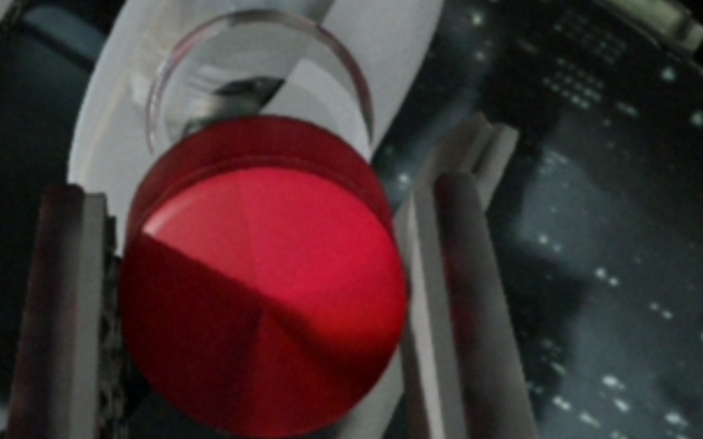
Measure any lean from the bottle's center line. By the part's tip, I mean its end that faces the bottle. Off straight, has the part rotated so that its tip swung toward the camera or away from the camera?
Toward the camera
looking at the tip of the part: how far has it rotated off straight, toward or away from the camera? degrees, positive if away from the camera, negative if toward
-3.0°
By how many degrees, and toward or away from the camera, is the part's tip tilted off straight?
3.0 degrees, toward the camera.
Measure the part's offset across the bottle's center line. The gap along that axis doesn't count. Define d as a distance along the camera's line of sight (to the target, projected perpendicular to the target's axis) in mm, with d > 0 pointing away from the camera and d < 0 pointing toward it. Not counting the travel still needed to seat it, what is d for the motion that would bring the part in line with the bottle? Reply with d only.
-8.3
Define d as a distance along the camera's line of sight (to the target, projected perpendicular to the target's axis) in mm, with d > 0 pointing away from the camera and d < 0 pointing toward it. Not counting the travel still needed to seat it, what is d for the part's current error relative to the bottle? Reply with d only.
8.3
